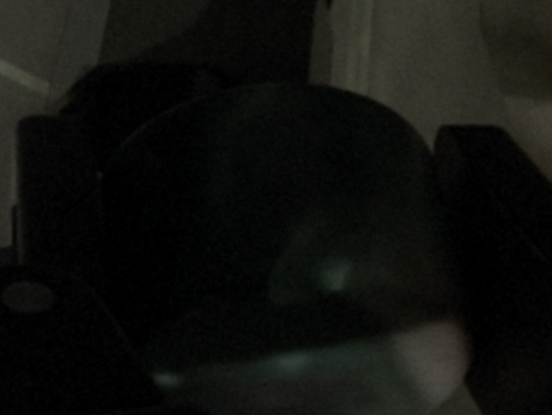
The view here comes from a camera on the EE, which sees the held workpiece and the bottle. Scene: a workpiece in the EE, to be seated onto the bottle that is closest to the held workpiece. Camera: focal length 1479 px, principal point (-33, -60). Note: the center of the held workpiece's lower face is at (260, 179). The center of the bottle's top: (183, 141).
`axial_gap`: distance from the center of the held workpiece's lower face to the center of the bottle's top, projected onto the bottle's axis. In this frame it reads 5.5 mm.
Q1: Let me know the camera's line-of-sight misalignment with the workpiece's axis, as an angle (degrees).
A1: 56
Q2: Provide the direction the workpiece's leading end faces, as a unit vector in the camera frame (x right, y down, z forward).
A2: [0.00, -0.72, 0.69]
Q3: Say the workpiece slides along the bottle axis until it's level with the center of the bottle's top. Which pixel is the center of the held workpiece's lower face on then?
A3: (265, 135)
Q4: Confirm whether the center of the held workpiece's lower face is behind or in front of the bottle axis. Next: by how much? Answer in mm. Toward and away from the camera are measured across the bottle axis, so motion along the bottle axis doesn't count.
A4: 4 mm in front
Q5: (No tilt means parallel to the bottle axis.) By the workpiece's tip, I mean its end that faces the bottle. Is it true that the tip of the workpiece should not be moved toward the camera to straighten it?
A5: No
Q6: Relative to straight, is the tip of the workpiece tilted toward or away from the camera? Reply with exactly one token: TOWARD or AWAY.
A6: AWAY
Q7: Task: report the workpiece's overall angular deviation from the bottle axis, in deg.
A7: 13
